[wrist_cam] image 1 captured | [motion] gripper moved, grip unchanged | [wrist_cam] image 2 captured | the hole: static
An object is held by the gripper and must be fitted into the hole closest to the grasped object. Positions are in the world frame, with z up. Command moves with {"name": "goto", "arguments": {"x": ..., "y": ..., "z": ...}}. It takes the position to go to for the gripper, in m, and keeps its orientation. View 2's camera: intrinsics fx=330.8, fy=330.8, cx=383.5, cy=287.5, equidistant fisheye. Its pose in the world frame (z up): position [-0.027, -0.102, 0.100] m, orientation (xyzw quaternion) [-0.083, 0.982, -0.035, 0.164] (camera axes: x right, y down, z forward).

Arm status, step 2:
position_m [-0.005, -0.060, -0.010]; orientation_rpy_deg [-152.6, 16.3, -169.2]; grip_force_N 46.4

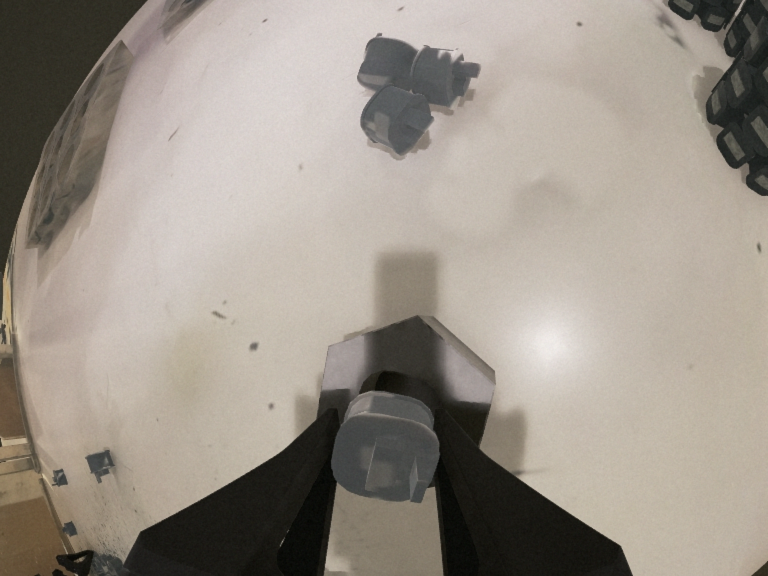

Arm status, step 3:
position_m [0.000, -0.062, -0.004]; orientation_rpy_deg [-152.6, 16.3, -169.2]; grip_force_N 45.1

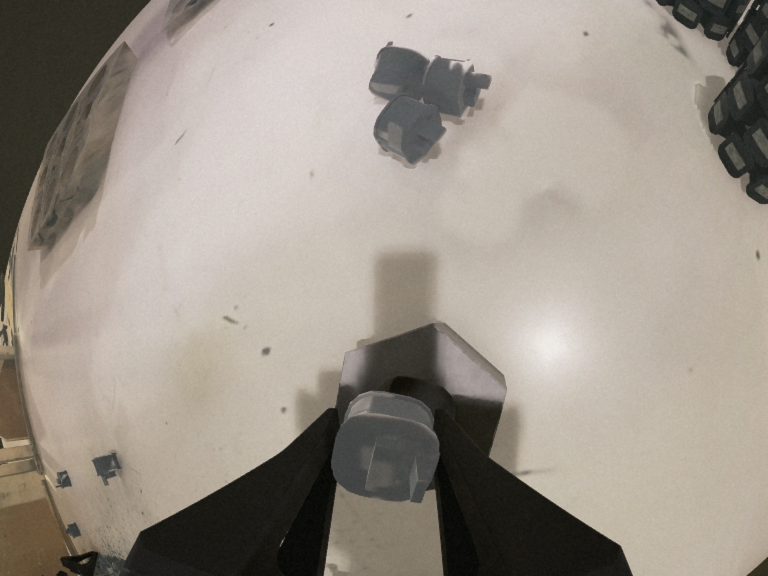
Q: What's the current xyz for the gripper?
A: [0.000, -0.062, -0.004]
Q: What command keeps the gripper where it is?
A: {"name": "goto", "arguments": {"x": 0.000, "y": -0.062, "z": -0.004}}
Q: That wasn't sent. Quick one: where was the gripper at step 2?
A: [-0.005, -0.060, -0.010]
